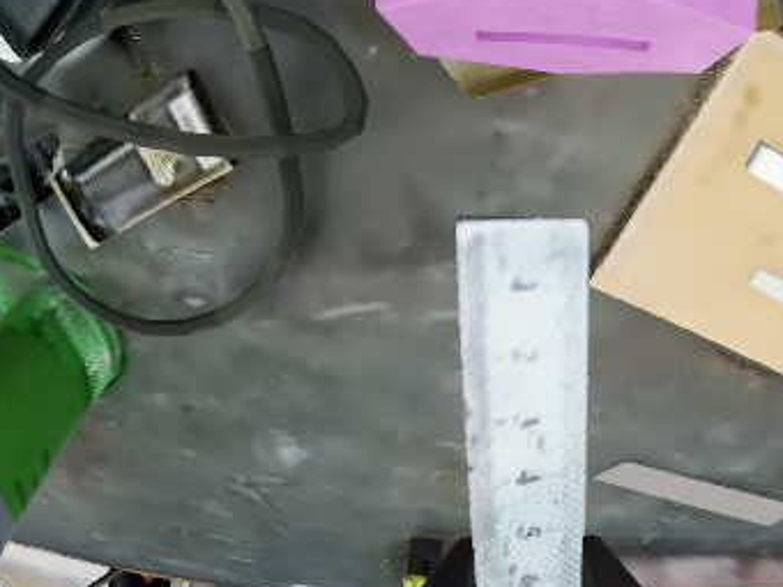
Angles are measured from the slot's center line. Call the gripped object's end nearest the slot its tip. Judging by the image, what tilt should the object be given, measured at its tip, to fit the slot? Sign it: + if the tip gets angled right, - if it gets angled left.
4°
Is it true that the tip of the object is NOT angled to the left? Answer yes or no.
no
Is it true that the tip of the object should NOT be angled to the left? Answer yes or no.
yes
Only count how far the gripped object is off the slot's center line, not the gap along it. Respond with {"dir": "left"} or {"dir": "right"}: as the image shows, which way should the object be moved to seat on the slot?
{"dir": "right"}
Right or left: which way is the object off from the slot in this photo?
It's off to the left.
